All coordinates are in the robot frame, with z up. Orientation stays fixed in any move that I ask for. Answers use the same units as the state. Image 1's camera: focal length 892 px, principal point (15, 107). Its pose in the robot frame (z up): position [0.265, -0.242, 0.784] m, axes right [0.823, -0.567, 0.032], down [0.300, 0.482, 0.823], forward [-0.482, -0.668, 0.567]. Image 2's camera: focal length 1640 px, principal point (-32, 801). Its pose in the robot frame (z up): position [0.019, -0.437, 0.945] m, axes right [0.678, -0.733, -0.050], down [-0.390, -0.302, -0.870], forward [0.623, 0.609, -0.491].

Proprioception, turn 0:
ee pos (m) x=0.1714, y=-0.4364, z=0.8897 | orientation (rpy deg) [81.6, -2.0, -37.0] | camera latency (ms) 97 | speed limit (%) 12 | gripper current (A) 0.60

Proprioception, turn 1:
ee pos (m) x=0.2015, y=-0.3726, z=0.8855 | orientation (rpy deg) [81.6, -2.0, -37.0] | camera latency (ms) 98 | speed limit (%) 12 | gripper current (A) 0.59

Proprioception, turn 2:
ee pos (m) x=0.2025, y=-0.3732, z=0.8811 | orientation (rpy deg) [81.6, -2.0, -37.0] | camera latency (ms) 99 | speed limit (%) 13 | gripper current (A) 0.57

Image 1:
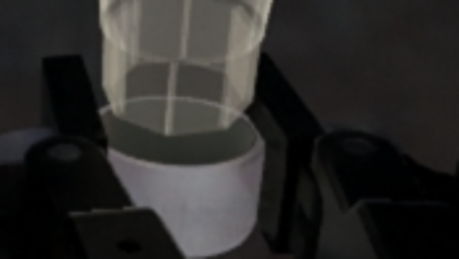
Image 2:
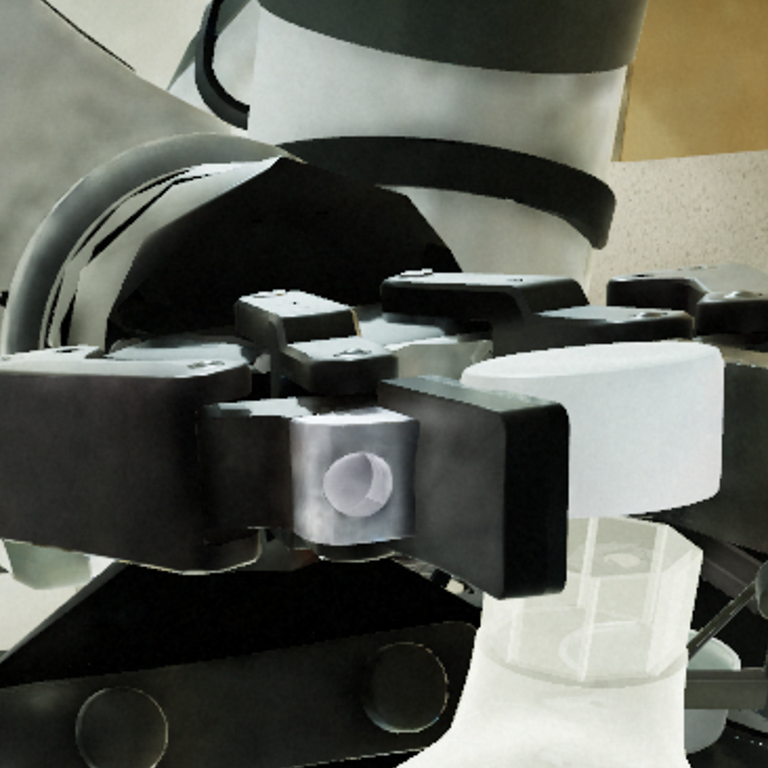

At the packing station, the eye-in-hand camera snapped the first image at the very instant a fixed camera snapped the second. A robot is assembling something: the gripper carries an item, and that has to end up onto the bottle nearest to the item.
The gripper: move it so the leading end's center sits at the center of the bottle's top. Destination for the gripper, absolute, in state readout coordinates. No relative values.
x=0.2011, y=-0.3757, z=0.8755
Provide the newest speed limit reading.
13%
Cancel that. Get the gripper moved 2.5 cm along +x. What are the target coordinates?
x=0.2275, y=-0.3732, z=0.8811
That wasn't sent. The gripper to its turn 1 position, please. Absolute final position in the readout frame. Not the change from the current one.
x=0.2015, y=-0.3726, z=0.8855
